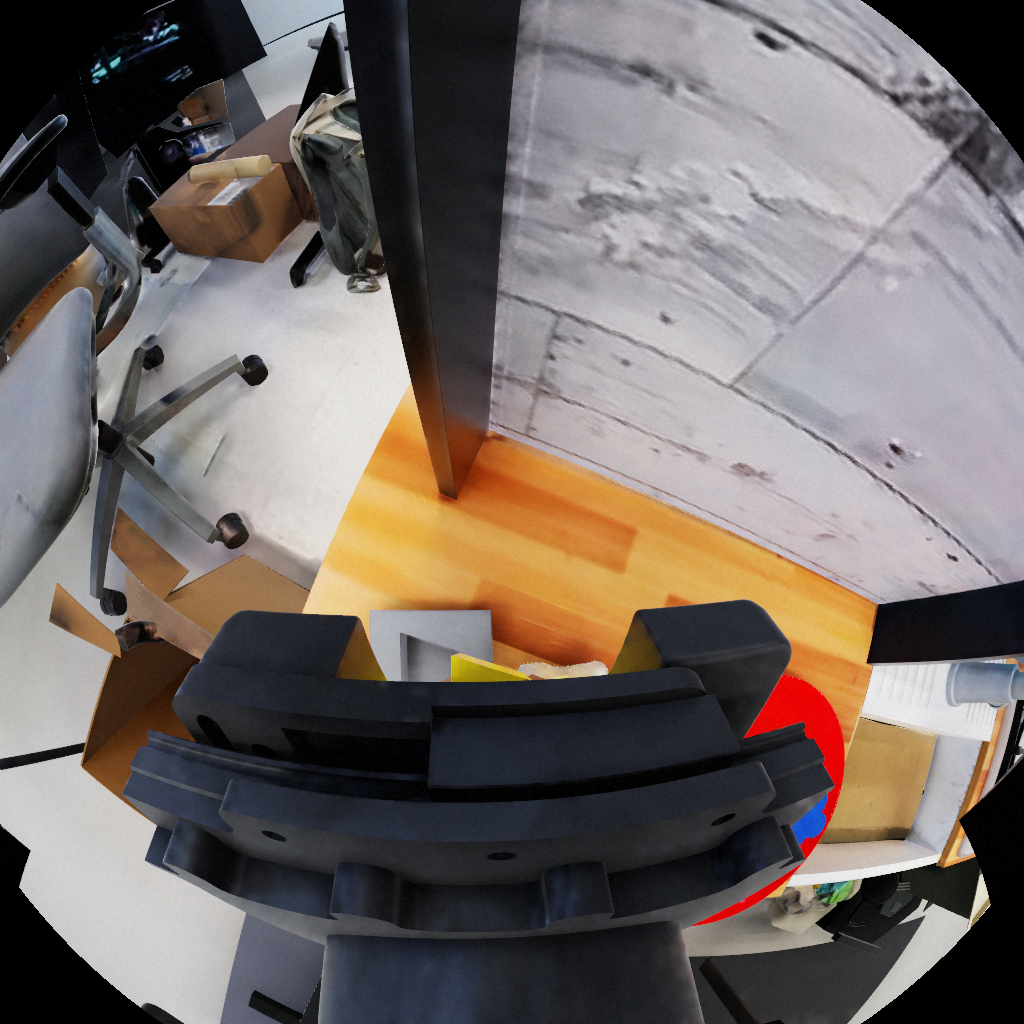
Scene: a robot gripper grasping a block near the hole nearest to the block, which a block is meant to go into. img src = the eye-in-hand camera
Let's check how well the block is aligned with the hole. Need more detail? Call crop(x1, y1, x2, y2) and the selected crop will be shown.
crop(370, 570, 670, 870)
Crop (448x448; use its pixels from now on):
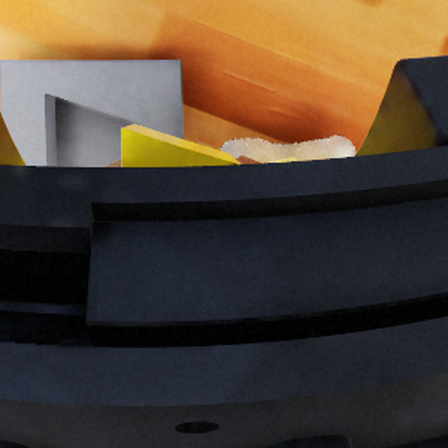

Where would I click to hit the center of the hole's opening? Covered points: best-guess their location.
(92,171)

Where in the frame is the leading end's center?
(183,205)

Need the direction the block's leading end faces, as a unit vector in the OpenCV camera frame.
[-0.05, 0.30, 0.95]

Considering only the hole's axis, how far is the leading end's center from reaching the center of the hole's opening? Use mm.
Unclear from nearly end-on: probably 17 to 39 mm. A look from the side would settle it.

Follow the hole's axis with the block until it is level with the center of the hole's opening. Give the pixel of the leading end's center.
(181,186)

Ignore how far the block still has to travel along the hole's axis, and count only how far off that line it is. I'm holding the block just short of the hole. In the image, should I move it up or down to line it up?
up

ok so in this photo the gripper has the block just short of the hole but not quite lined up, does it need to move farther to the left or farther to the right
farther to the left

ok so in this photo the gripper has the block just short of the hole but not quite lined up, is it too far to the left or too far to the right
too far to the right

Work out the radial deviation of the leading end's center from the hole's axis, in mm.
29.2
